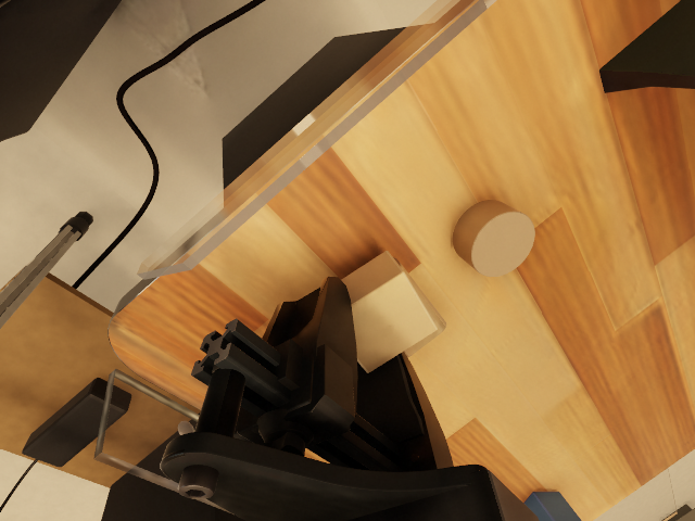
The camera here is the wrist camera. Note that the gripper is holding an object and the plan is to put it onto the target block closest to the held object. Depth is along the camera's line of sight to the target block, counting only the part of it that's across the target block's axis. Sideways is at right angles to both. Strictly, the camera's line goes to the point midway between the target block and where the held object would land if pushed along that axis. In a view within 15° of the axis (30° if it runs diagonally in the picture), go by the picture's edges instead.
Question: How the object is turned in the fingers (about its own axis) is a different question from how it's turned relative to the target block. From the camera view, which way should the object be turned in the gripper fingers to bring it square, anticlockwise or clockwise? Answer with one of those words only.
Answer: anticlockwise

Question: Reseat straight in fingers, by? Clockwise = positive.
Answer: -6°

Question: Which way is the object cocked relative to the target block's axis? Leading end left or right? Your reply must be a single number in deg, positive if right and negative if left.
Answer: 1

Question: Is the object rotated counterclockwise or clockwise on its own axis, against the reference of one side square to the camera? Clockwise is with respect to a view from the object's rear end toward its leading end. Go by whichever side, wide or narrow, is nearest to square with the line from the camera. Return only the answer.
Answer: counterclockwise

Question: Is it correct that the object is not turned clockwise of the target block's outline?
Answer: No

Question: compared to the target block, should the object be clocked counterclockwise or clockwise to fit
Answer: counterclockwise

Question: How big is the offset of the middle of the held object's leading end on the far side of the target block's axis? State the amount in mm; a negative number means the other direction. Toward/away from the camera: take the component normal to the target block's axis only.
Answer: -19.3

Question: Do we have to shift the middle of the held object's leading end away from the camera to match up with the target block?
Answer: yes

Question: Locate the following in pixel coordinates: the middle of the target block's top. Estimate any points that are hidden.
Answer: [404, 318]

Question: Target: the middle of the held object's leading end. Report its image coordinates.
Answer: [369, 298]

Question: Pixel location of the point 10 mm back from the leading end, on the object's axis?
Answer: [378, 314]

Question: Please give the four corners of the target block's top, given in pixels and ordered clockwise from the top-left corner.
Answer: [355, 304], [400, 269], [448, 330], [408, 360]

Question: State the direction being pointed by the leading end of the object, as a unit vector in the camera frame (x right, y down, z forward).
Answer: [-0.25, -0.45, 0.86]

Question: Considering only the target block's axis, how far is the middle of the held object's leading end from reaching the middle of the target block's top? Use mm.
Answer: 2.1 mm

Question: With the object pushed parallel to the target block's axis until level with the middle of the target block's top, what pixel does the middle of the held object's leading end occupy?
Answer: [367, 295]

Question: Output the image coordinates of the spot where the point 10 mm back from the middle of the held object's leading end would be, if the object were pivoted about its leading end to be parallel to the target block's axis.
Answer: [378, 314]

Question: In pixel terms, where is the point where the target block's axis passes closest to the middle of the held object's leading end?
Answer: [406, 321]
